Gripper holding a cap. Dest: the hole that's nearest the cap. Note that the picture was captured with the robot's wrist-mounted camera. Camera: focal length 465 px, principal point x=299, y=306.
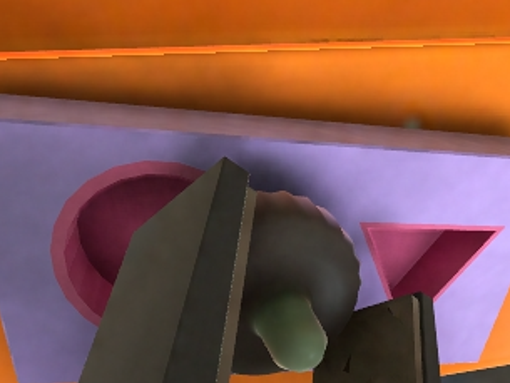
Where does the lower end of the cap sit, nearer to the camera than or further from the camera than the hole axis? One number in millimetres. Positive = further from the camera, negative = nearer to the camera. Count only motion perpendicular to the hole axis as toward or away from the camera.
-1.2
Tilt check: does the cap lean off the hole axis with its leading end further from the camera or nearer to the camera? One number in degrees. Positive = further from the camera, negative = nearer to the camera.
-2
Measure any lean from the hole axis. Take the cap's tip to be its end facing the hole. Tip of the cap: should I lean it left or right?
Right.
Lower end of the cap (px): x=260, y=277
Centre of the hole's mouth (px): x=165, y=264
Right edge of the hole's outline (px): x=256, y=255
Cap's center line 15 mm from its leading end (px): x=285, y=322
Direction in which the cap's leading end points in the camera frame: [-0.35, -0.55, 0.76]
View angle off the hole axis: 29 degrees
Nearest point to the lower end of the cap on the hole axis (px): x=164, y=293
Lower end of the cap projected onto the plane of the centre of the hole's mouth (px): x=252, y=250
